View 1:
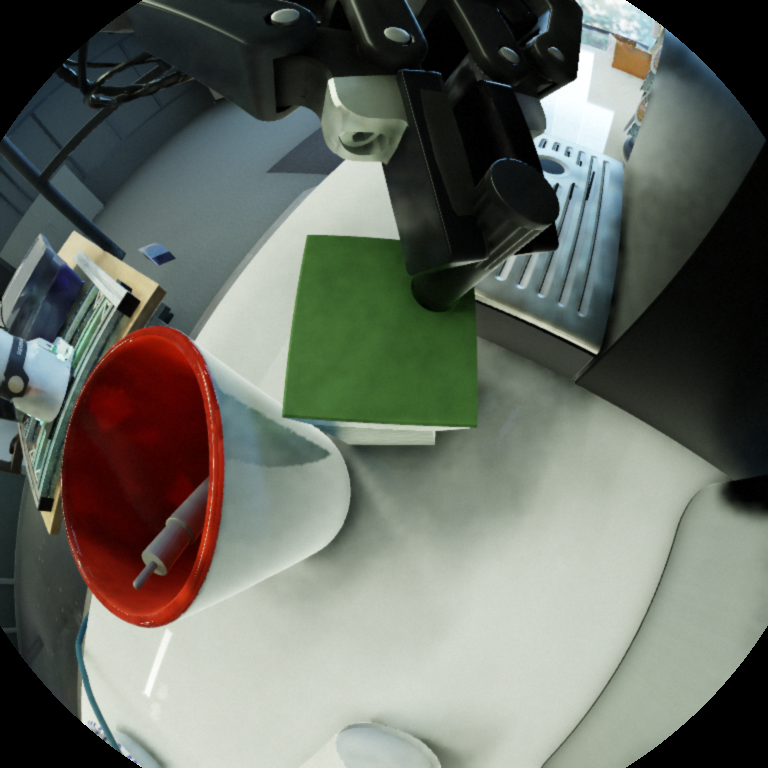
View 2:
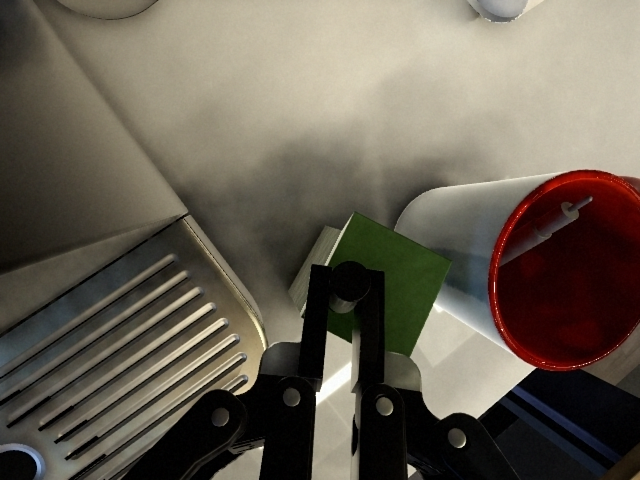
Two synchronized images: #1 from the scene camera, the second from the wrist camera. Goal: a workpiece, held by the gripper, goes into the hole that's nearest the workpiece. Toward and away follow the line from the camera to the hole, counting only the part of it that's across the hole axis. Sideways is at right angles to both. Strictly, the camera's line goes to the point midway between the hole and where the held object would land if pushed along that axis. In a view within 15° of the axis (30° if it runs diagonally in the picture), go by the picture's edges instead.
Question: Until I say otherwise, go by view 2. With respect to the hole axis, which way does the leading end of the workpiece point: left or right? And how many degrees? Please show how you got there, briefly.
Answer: Leading end at [341, 297]
30 mm back along its center line: [347, 286]
If it were straight, that would be at [352, 297]
The difference has a component of 4.5 px left
At about 2.98 px/mm, that's 4.5 / 2.98 = 1.5 mm
Its back end leans asin(1.5 / 30) = 3° that way, so its leading end points right
=> 3 degrees right
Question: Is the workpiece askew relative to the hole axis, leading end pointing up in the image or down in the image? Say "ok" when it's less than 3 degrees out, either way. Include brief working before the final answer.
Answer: Leading end at [341, 297]
30 mm back along its center line: [347, 286]
If it were straight, that would be at [352, 297]
The difference has a component of 10.8 px up in the image
At about 3.03 px/mm, that's 10.8 / 3.03 = 3.6 mm
Its back end leans asin(3.6 / 30) = 7° that way, so its leading end points down in the image
=> down
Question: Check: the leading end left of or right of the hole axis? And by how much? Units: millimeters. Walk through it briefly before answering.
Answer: Leading end at [341, 297], hole at [341, 297]
Gap along the axis ≈ 1.6 mm
Pushed straight in, it lands at [341, 297]
Its miss has a component of 0.2 px right
Scale that way ≈ 2.39 px/mm
Offset = 0.2 / 2.39 = 0.1 mm
=> 0.1 mm right
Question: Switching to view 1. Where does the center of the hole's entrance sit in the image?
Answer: [436, 288]
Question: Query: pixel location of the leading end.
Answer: [437, 285]
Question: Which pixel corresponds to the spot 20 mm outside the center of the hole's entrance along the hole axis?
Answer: [458, 247]
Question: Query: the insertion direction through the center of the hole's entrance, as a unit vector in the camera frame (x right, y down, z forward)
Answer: [-0.08, 0.16, 0.98]
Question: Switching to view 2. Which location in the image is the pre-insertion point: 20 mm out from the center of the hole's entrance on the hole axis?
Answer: [347, 296]
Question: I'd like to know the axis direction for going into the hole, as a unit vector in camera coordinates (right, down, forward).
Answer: [-0.06, 0.15, 0.99]
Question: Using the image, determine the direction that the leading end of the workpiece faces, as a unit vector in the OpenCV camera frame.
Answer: [-0.01, 0.27, 0.96]
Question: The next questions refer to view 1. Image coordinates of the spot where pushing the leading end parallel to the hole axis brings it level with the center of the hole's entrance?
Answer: [435, 287]
